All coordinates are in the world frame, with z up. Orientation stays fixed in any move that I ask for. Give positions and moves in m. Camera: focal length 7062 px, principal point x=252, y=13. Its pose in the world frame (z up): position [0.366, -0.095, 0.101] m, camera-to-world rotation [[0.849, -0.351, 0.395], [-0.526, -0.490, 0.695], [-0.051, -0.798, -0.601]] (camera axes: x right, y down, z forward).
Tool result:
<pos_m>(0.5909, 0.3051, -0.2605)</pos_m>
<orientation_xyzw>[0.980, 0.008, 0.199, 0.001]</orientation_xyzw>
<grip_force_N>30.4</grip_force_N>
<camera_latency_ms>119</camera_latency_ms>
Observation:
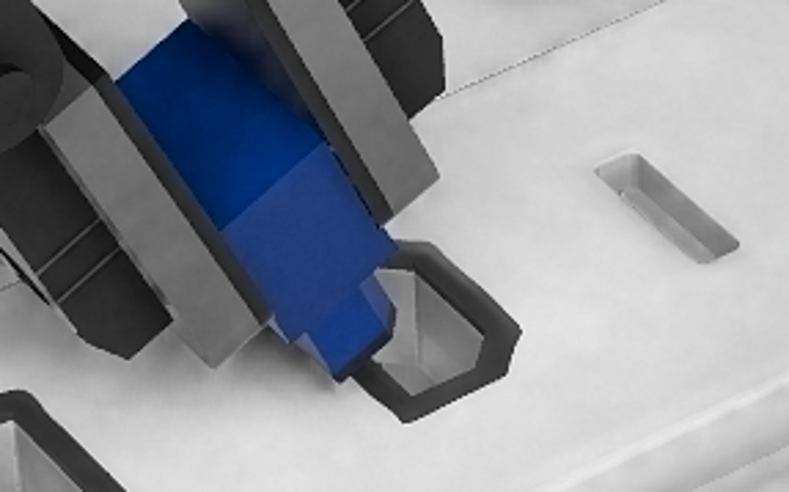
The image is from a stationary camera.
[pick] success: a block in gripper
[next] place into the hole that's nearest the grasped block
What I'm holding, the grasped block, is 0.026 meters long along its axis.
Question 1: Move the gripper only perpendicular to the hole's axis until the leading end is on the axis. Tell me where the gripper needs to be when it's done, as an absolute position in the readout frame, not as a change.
(0.5986, 0.3050, -0.2605)
